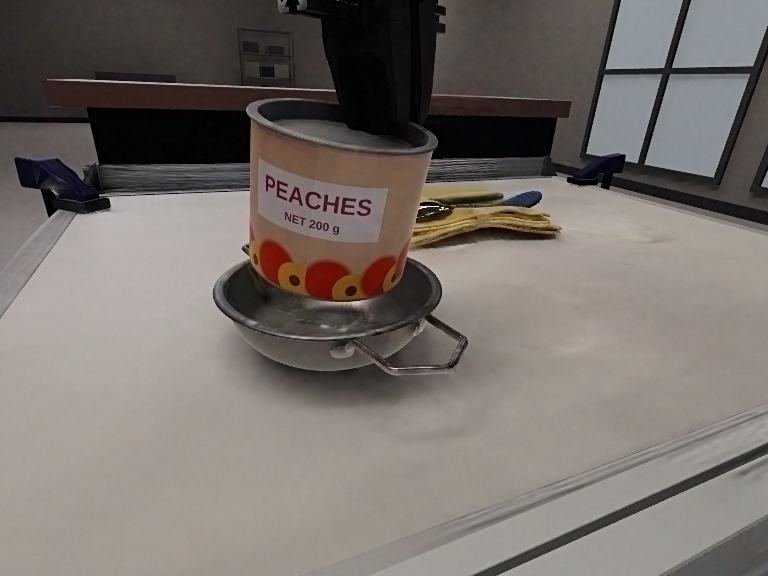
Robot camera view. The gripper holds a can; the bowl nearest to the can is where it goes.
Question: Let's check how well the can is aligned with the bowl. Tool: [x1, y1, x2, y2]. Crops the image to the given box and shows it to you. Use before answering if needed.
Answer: [100, 0, 490, 390]
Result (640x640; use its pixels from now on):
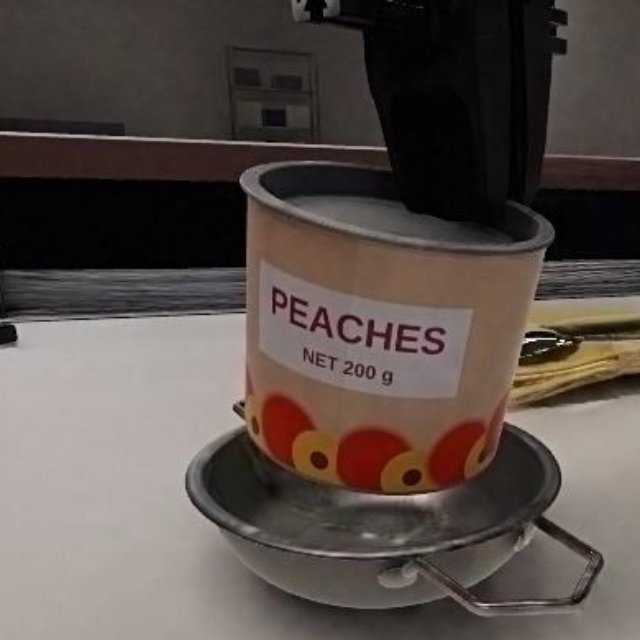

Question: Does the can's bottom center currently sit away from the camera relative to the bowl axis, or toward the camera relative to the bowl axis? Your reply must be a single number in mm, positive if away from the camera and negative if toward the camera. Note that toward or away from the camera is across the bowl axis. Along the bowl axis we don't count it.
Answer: -7

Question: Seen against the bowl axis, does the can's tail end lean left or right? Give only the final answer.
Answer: right

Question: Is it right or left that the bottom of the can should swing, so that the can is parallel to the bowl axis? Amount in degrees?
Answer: right, 7°

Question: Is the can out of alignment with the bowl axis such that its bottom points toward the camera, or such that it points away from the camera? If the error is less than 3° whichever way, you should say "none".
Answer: away

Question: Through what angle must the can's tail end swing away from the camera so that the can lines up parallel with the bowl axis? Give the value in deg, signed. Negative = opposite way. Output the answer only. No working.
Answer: 9

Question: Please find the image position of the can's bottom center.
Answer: (375, 422)

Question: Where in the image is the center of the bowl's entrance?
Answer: (379, 459)

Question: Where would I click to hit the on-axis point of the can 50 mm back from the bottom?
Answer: (401, 224)

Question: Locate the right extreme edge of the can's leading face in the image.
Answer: (496, 435)

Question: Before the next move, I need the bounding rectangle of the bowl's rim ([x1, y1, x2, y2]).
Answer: [205, 403, 544, 545]

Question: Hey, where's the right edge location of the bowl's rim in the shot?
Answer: (543, 458)

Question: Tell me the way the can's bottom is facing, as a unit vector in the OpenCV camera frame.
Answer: [-0.18, 0.83, 0.53]

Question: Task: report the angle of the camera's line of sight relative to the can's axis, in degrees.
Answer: 60°

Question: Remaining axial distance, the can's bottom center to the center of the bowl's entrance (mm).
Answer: 13 mm
